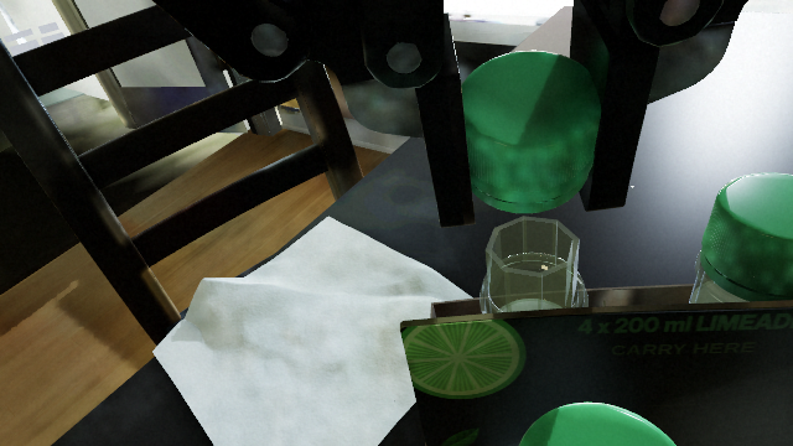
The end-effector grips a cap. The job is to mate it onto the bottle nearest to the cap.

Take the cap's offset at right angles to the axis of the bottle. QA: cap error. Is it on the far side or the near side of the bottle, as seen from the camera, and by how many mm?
Far side, 1.3 mm
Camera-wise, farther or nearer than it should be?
Farther
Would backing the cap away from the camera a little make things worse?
Yes
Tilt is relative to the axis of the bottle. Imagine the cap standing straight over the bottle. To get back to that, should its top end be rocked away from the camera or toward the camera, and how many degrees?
Away from the camera, 17 degrees.
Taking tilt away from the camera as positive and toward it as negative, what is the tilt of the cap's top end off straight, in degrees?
-17°
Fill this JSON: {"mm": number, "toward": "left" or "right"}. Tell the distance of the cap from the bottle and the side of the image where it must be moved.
{"mm": 1.3, "toward": "right"}
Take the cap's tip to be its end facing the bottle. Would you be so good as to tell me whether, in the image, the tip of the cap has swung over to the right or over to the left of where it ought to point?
It has swung 2° over to the left.
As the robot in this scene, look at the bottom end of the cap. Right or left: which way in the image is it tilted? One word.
left
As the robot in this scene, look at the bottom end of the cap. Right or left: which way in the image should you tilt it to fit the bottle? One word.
right
